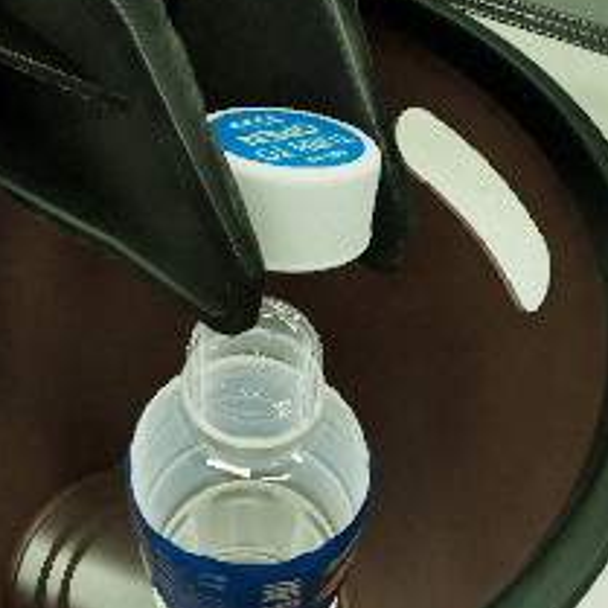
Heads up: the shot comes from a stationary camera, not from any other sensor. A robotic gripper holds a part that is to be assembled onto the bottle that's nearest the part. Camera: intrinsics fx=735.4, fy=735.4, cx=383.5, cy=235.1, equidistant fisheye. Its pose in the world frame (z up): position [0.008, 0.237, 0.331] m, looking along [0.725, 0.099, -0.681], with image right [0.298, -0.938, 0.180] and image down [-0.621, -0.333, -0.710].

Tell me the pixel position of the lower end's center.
[274, 222]
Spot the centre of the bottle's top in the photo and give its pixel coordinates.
[255, 342]
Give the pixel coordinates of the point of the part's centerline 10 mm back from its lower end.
[281, 165]
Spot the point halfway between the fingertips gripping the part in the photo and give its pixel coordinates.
[345, 226]
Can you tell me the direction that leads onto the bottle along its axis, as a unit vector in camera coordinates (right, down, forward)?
[-0.18, 0.71, 0.68]
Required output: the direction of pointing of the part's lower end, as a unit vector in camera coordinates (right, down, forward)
[-0.17, 0.88, 0.44]
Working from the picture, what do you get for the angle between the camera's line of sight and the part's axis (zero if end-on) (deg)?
63
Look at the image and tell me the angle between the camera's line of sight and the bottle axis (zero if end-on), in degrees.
37
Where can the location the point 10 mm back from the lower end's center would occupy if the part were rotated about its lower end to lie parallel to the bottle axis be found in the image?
[280, 175]
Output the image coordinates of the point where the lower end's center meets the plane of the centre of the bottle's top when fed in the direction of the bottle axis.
[262, 345]
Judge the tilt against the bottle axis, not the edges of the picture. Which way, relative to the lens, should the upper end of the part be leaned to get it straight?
Toward the lens
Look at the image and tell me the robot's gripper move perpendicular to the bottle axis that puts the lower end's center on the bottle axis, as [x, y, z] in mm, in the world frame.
[0.1, 1.6, 0.0]
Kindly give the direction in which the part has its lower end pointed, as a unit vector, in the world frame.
[-0.28, -0.09, -0.96]
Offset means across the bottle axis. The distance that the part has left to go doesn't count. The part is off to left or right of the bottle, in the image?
Right
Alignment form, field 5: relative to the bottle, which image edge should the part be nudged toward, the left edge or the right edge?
Left edge
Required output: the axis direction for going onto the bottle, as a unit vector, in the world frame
[0.00, 0.00, -1.00]
